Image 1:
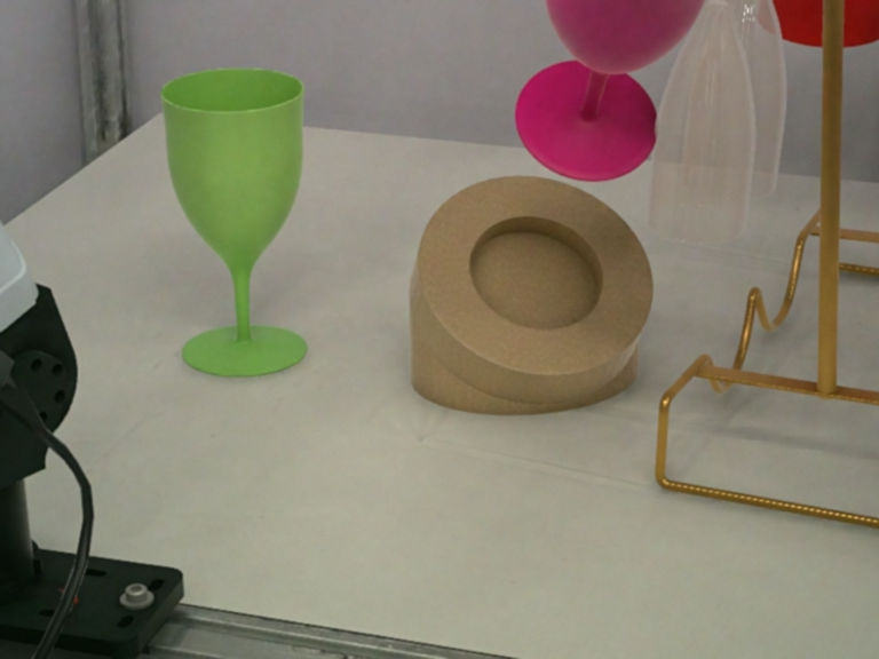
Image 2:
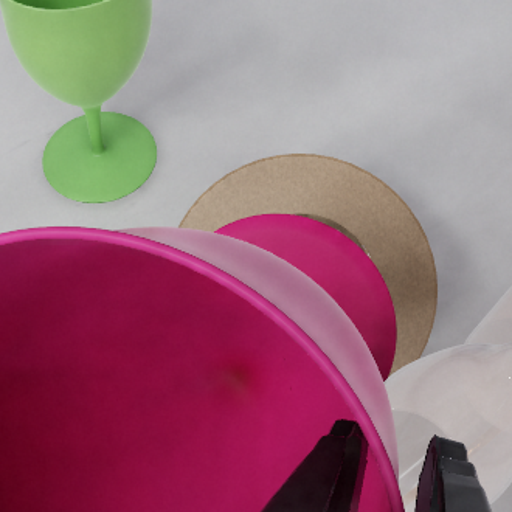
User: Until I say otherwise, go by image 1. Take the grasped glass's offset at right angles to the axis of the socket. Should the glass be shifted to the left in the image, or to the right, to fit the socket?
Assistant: It should be shifted to the right.

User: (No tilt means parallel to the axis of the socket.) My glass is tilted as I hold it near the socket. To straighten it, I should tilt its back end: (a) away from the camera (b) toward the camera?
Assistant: a

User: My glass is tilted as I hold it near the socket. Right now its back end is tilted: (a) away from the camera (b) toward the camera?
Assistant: b

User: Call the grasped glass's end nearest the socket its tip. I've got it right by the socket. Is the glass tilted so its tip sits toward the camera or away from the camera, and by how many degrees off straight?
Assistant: Tip away from the camera, 5°

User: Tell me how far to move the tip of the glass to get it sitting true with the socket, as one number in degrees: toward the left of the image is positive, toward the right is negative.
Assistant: 3°

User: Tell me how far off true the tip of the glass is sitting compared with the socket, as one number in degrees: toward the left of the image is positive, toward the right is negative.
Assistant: -3°

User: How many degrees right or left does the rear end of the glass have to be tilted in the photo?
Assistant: 3° right.
